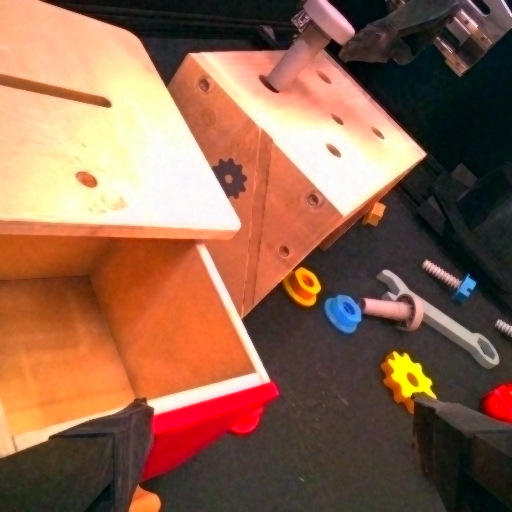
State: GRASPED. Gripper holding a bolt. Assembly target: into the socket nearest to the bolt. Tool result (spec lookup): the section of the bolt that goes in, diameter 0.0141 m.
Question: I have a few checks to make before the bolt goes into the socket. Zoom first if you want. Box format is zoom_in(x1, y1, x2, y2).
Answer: zoom_in(230, 10, 350, 130)
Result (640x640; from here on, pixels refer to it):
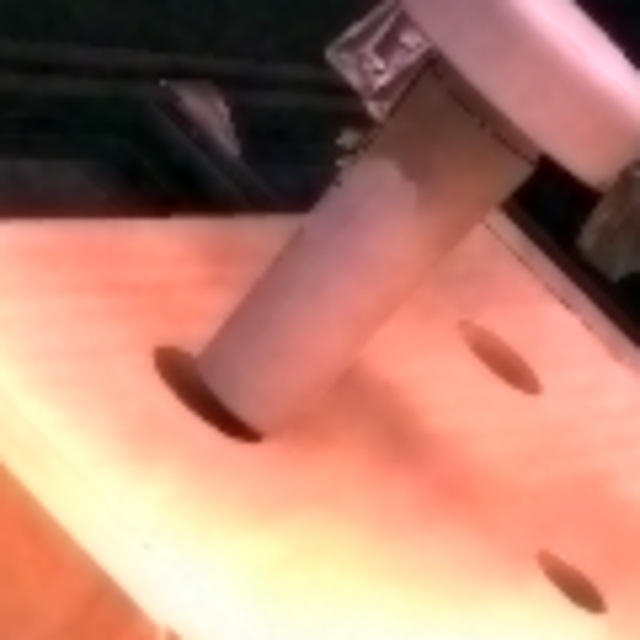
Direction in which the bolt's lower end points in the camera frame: [-0.63, 0.62, 0.47]

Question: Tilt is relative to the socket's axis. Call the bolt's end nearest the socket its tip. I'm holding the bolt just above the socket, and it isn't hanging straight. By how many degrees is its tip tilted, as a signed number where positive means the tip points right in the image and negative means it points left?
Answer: -2.5°

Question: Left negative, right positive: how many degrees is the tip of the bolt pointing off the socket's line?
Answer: -2.5°
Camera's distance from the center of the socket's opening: 37.4 cm
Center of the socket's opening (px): (209, 394)
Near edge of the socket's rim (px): (194, 413)
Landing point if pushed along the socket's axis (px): (231, 407)
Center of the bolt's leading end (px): (237, 400)
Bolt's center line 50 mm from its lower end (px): (527, 57)
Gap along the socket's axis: 1.1 mm
